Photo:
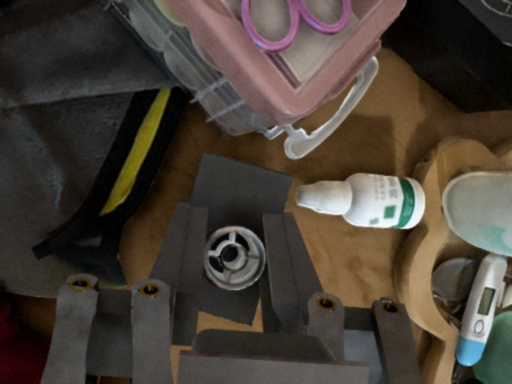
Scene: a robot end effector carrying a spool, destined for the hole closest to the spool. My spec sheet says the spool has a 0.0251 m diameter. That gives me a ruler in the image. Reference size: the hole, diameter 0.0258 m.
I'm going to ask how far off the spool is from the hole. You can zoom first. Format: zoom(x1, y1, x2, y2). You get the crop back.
zoom(160, 210, 280, 330)
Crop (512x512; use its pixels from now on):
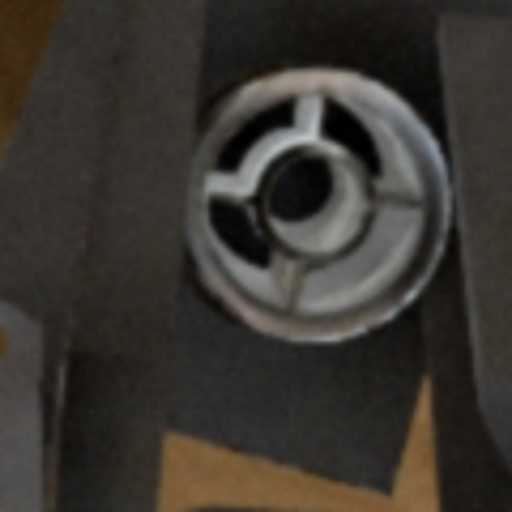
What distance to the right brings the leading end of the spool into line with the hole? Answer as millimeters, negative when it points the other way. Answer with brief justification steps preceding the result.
Leading end at [291, 181], hole at [283, 213]
Gap along the axis ≈ 4.9 mm
Pushed straight in, it lands at [296, 176]
Its miss has a component of 13.8 px to the right
Scale that way ≈ 9.25 px/mm
Offset = 13.8 / 9.25 = 1.5 mm
=> -1.5
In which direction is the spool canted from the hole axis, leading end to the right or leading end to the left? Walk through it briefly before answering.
Leading end at [291, 181]
30 mm back along its center line: [313, 201]
If it were straight, that would be at [255, 215]
The difference has a component of 57.5 px to the right
At about 10.93 px/mm, that's 57.5 / 10.93 = 5.3 mm
Its back end leans asin(5.3 / 30) = 10° that way, so its leading end points to the left
=> Left
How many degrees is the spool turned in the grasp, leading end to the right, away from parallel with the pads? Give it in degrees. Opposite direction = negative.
-1
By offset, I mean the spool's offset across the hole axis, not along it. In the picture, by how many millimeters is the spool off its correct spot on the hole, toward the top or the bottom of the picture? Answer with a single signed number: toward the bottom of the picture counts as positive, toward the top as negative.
-4.0 mm
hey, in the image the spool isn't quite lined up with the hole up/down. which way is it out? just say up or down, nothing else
up
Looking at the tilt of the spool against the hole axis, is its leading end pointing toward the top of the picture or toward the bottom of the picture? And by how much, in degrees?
Down, 2°
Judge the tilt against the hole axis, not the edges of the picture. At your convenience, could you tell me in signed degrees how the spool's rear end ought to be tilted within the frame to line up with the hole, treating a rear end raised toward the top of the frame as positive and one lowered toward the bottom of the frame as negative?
-2°
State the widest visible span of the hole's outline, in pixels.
241 px
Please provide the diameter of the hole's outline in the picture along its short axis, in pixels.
237 px
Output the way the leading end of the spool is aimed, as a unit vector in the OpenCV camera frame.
[-0.12, 0.06, 0.99]
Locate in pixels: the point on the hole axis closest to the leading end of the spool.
[277, 219]
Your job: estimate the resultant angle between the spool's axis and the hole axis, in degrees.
10°
